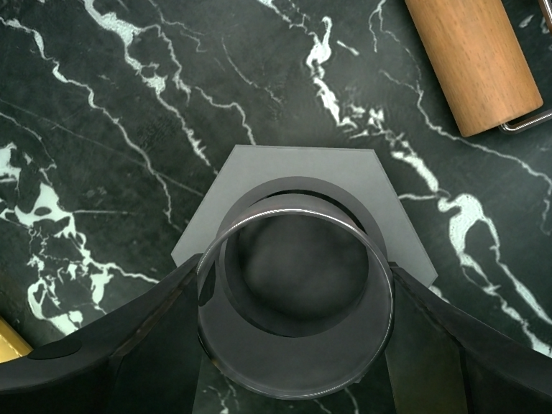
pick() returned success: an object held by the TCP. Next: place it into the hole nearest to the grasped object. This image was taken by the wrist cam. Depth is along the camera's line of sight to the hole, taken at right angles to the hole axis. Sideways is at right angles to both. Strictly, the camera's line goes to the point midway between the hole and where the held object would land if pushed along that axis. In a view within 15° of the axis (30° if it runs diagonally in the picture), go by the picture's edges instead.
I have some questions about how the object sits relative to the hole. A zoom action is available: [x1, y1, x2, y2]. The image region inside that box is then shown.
[150, 120, 430, 400]
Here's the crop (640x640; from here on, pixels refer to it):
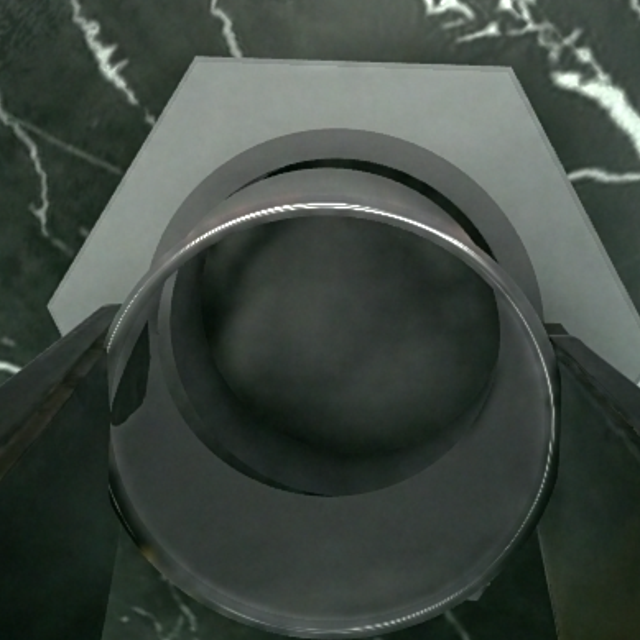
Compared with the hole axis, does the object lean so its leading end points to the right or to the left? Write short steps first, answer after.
Leading end at [327, 339]
30 mm back along its center line: [325, 414]
If it were straight, that would be at [297, 393]
The difference has a component of 34.8 px to the right
At about 7.56 px/mm, that's 34.8 / 7.56 = 4.6 mm
Its tail end leans asin(4.6 / 30) = 9° that way, so its leading end points to the left
=> Left
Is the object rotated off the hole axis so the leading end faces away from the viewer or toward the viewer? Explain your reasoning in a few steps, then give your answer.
Leading end at [327, 339]
30 mm back along its center line: [325, 414]
If it were straight, that would be at [297, 393]
The difference has a component of 5.8 px away from the viewer
At about 7.17 px/mm, that's 5.8 / 7.17 = 0.8 mm
Its tail end leans asin(0.8 / 30) = 2° that way, so its leading end points toward the viewer
=> Toward
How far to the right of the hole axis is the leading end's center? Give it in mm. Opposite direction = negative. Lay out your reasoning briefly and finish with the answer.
Leading end at [327, 339], hole at [336, 330]
Gap along the axis ≈ 7.9 mm
Pushed straight in, it lands at [333, 328]
Its miss has a component of 3.8 px to the left
Scale that way ≈ 5.85 px/mm
Offset = 3.8 / 5.85 = 0.6 mm
=> -0.6
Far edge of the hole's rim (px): [260, 473]
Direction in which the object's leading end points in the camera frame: [0.05, -0.19, 0.98]
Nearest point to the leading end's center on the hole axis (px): [330, 341]
